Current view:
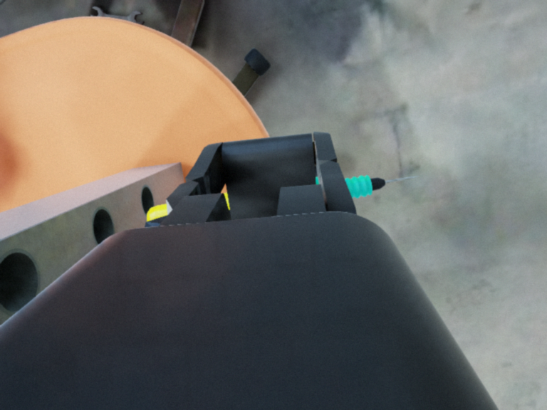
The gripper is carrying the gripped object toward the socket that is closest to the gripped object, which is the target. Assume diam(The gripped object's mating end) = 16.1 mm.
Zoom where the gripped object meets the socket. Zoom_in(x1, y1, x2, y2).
zoom_in(50, 170, 180, 300)
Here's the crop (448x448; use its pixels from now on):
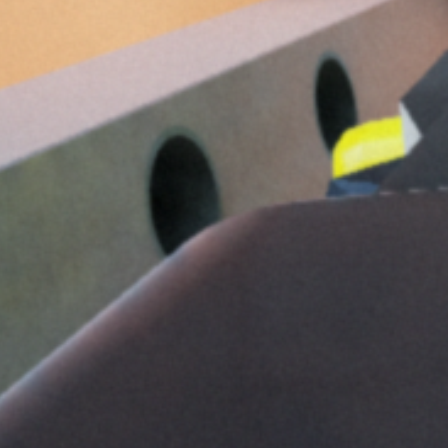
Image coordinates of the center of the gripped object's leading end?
(340, 186)
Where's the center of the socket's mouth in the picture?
(186, 203)
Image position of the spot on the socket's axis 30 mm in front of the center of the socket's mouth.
(396, 179)
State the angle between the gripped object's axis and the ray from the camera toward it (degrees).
77°
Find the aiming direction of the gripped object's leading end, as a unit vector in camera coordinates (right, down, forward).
[-0.98, 0.17, -0.09]
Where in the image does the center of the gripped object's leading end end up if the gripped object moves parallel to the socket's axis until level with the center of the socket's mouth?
(171, 205)
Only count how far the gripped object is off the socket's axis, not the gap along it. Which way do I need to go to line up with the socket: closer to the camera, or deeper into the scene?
Deeper into the scene.
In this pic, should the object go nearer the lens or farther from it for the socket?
Farther
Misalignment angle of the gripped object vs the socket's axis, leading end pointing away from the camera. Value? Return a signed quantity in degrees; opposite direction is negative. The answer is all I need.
-8
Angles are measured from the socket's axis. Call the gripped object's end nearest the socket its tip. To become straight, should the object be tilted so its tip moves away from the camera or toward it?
It should be tilted so its tip moves away from the camera.
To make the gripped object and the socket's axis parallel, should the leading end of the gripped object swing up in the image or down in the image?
Up
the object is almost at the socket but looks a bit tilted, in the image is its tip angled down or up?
its tip is angled down.
